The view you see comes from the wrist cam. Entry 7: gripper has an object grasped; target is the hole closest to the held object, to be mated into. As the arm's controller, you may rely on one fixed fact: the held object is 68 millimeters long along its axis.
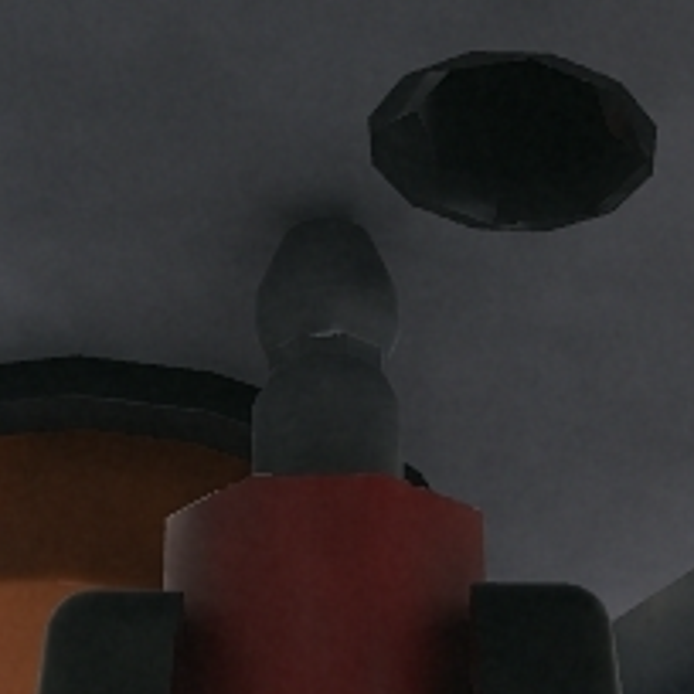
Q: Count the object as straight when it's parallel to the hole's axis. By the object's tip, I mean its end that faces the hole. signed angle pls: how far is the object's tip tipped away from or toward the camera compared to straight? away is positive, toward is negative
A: -5°
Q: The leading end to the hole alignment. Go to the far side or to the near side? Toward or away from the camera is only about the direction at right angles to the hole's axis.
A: near side
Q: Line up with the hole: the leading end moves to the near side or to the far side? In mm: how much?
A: near side, 8.3 mm
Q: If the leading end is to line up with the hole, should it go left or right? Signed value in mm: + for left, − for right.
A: -9.5
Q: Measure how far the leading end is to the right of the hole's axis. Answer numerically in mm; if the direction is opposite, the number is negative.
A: -9.5
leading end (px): (326, 237)
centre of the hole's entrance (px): (511, 146)
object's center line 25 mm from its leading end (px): (327, 665)
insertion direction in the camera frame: [0.13, -0.80, 0.59]
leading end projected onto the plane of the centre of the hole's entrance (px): (328, 221)
